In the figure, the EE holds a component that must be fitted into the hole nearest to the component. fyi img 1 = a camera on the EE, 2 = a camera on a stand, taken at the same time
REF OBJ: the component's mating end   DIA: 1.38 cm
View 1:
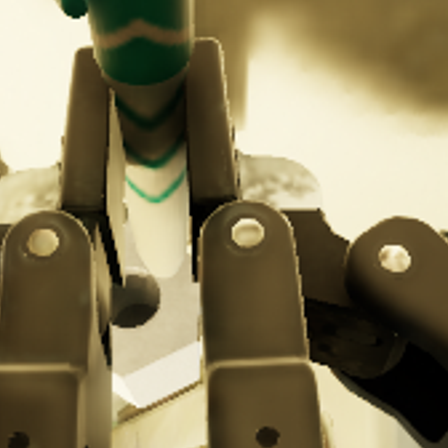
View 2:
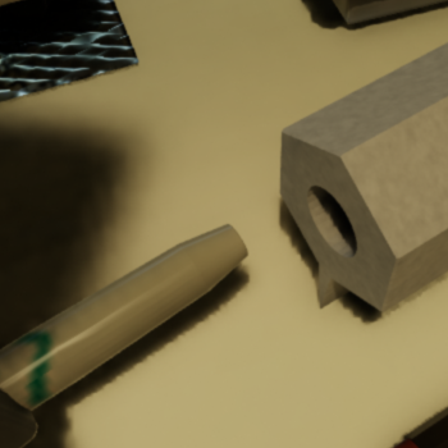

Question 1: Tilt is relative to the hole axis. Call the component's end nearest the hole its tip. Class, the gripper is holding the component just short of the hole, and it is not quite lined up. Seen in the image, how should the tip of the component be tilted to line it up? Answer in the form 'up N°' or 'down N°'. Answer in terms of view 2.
down 3°

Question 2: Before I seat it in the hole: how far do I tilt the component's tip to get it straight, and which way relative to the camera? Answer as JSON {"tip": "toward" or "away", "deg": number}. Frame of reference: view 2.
{"tip": "away", "deg": 5}

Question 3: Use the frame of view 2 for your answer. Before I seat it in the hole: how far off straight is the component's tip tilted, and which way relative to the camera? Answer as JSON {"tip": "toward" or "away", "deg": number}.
{"tip": "toward", "deg": 5}

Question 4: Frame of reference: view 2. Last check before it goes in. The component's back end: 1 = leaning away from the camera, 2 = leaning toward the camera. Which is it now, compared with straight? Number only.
1

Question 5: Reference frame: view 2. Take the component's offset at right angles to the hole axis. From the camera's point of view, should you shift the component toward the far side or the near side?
The near side

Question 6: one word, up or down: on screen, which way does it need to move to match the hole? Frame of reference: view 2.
down

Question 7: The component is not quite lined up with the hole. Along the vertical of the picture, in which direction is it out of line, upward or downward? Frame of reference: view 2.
Upward
